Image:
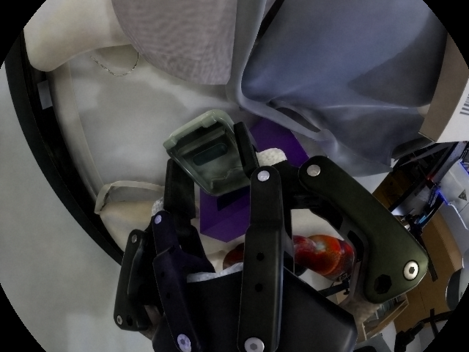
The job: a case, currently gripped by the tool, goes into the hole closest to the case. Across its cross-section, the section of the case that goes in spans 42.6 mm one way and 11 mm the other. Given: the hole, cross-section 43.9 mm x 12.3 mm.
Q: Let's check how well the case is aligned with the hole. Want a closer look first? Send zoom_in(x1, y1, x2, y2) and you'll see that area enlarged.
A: zoom_in(130, 90, 290, 250)
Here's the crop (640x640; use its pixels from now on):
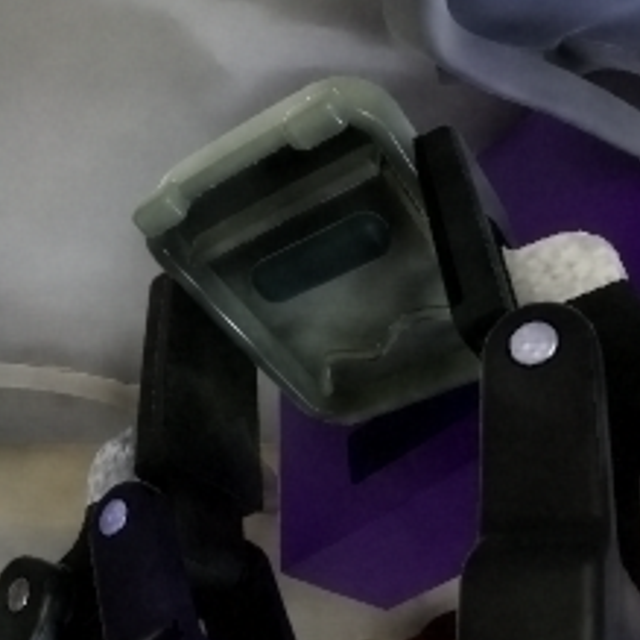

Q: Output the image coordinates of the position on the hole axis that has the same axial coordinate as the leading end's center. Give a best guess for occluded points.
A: [421, 398]

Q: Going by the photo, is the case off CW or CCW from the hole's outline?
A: It's off 5° CW.

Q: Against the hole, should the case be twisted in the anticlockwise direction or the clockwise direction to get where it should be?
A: anticlockwise

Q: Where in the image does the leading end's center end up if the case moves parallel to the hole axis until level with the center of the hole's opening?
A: [438, 387]

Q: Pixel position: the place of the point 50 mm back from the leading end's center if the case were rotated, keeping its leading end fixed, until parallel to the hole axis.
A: [205, 224]

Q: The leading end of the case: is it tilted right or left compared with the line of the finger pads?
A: Right

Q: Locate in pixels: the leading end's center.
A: [427, 379]

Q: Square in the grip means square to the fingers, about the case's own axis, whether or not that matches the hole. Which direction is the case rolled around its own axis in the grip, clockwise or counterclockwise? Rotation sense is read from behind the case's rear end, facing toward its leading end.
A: Clockwise

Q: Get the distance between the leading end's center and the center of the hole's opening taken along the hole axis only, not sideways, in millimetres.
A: 3.2 mm

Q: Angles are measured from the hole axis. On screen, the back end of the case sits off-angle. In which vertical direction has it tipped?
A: Up

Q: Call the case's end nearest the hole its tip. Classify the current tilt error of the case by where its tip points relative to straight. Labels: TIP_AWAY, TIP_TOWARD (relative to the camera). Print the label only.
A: TIP_AWAY

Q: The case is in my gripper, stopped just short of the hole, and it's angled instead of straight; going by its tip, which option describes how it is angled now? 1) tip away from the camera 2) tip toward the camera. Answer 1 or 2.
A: 1

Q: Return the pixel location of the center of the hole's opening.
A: [433, 406]
